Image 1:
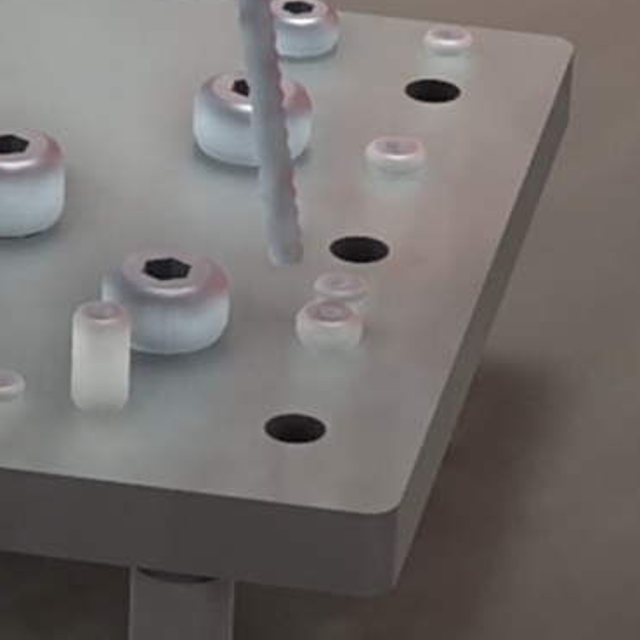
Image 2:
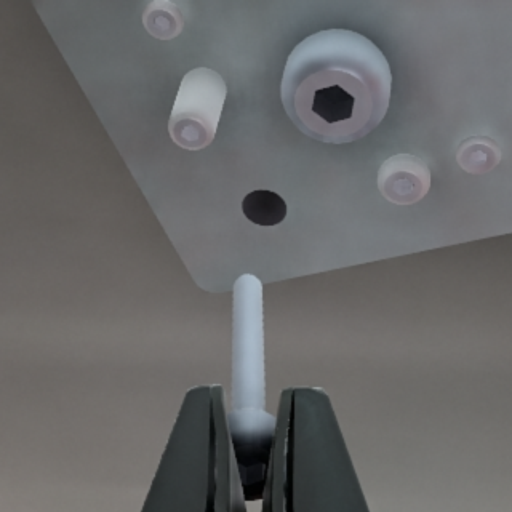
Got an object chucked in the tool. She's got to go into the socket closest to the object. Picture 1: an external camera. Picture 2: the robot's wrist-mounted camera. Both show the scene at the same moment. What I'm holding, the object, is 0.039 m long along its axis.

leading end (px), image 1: (287, 262)
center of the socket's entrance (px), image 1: (295, 428)
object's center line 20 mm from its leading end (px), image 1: (260, 55)
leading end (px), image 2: (247, 285)
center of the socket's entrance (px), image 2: (264, 208)
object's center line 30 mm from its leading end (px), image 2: (248, 416)
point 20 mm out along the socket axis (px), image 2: (241, 312)
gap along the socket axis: 17.2 mm
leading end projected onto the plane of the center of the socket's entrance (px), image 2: (267, 196)
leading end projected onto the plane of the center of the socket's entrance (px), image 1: (280, 421)
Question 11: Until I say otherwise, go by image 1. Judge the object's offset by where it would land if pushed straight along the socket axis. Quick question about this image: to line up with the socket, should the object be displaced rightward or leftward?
It should be displaced rightward.
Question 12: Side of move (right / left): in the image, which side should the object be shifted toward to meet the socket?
Right
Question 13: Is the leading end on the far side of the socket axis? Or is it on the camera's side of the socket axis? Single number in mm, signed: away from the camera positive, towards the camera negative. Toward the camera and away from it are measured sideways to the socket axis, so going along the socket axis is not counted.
1.4
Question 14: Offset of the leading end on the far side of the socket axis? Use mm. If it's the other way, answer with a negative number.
1.4
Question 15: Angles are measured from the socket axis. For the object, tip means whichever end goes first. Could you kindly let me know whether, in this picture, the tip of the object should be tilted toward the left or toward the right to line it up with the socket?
The tip should be tilted toward the left.
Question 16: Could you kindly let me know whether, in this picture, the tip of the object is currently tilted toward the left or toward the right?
The tip is tilted toward the right.
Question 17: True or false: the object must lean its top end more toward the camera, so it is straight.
True
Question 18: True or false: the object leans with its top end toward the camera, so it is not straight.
False
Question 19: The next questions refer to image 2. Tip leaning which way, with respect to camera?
Away from the camera.
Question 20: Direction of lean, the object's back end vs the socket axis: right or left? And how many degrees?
right, 5°
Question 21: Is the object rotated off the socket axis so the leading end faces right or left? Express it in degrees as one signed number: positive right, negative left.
-5
